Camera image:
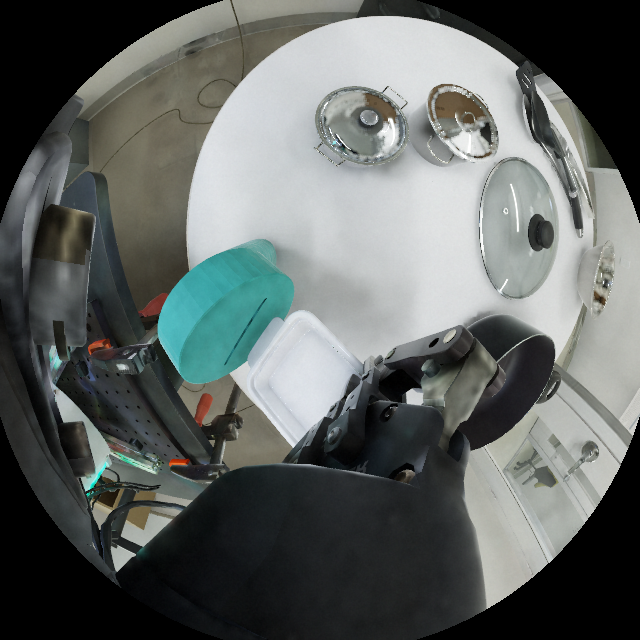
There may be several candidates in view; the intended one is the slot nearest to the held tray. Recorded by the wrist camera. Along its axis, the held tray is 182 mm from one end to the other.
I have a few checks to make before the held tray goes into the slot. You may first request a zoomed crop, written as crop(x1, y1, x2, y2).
crop(160, 190, 380, 410)
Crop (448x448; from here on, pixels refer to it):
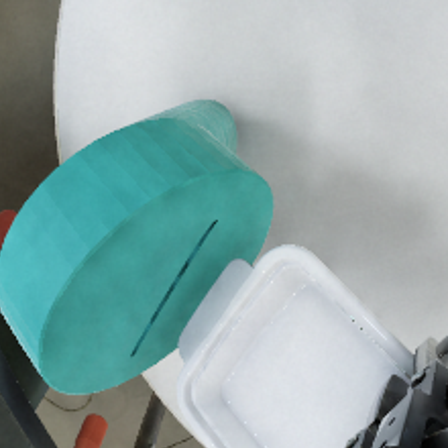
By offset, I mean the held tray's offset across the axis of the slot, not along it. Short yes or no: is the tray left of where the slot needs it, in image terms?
No
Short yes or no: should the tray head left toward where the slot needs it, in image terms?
Yes
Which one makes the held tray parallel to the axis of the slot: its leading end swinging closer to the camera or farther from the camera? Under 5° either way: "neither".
closer
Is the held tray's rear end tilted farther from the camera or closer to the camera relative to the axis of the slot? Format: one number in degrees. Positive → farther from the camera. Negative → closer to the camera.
-7
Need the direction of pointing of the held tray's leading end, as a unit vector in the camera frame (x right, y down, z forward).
[-0.66, -0.66, 0.35]
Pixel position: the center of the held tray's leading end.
[203, 300]
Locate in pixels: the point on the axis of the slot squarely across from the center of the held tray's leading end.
[176, 305]
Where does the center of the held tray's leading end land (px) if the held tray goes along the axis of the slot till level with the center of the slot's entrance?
[194, 290]
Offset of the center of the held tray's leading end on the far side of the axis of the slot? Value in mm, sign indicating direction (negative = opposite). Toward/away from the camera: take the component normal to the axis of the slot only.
16.4
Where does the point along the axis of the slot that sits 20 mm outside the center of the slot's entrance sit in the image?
[199, 329]
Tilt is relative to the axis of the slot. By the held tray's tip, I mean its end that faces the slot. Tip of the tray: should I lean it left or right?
Left.
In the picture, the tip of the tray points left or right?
right
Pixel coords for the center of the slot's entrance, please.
[167, 295]
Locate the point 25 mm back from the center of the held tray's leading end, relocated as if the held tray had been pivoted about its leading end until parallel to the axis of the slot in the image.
[241, 340]
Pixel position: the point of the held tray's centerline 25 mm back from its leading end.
[236, 341]
